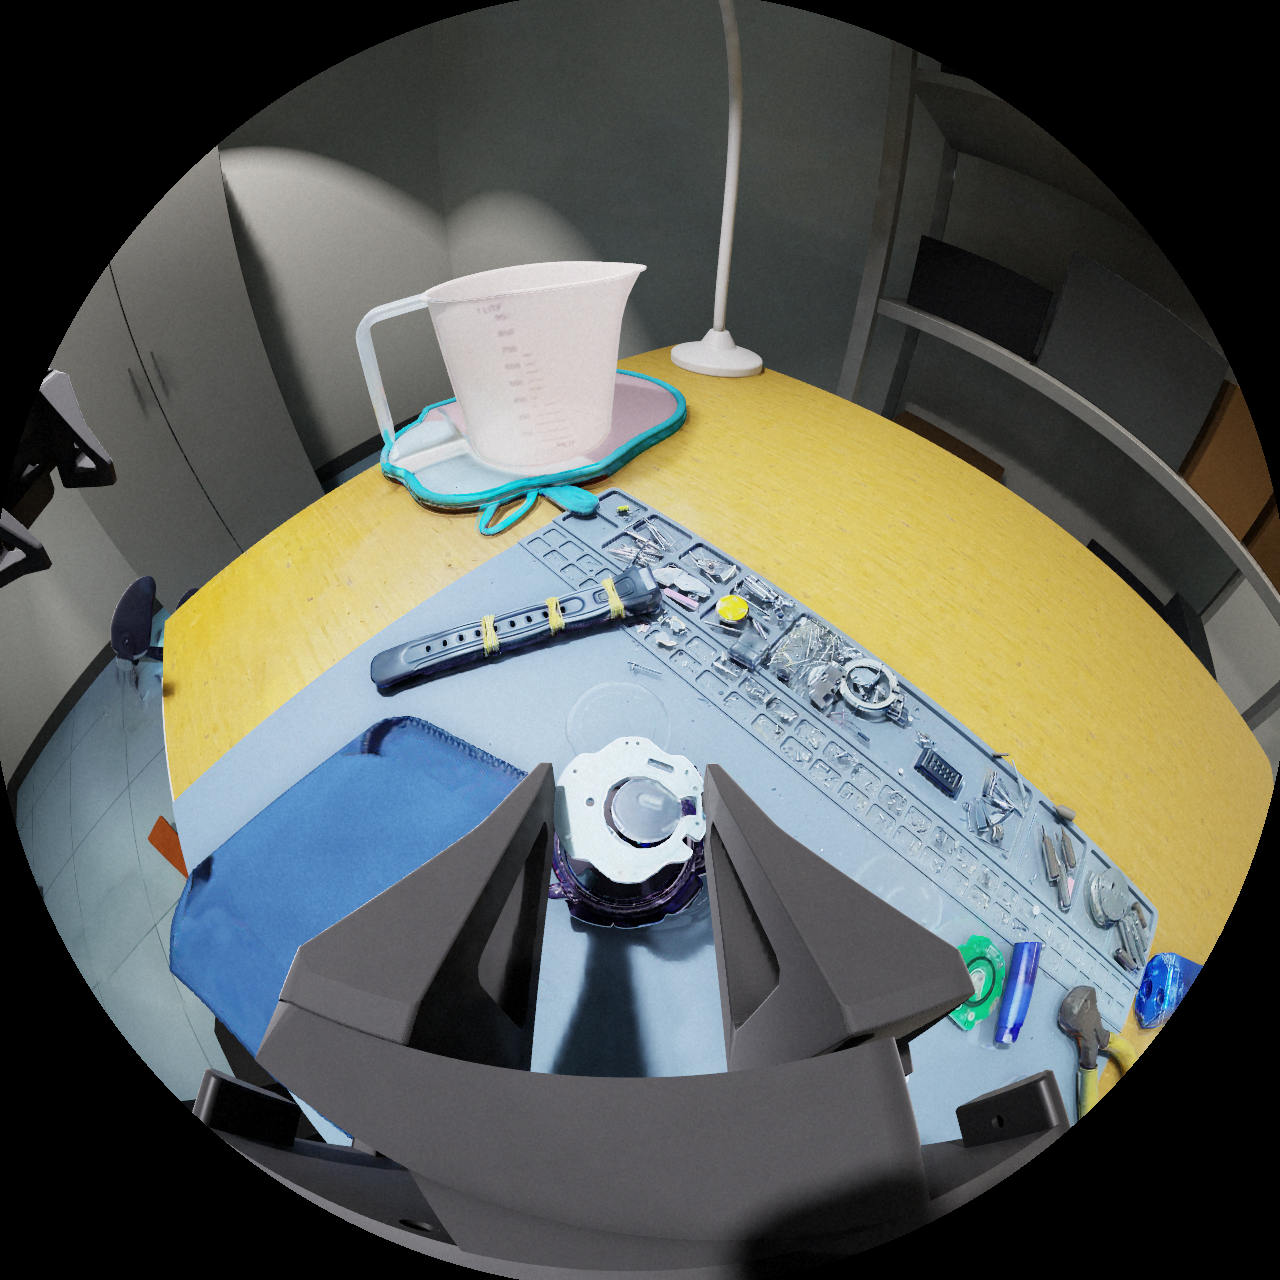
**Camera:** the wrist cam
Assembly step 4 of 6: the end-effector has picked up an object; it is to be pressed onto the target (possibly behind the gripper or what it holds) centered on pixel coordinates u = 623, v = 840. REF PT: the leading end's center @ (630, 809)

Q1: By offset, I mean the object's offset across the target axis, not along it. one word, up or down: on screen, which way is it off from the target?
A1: up
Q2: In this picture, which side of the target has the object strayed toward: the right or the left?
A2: It has strayed toward the right.
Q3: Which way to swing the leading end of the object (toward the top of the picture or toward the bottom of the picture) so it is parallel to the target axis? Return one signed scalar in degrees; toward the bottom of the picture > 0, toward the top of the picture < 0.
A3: -2
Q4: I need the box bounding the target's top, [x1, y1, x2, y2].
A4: [564, 786, 683, 898]
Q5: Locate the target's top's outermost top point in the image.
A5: (624, 785)
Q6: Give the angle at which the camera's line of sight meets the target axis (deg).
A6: 11 degrees
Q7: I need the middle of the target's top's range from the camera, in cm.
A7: 14.9 cm
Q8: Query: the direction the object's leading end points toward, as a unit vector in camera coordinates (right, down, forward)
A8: [0.02, 0.62, 0.78]
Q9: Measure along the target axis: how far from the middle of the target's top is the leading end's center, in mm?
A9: Unclear when looking along the axis: probably 29 to 45 mm. A side view would help.
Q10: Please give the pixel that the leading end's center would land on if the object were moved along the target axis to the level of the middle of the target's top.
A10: (631, 834)
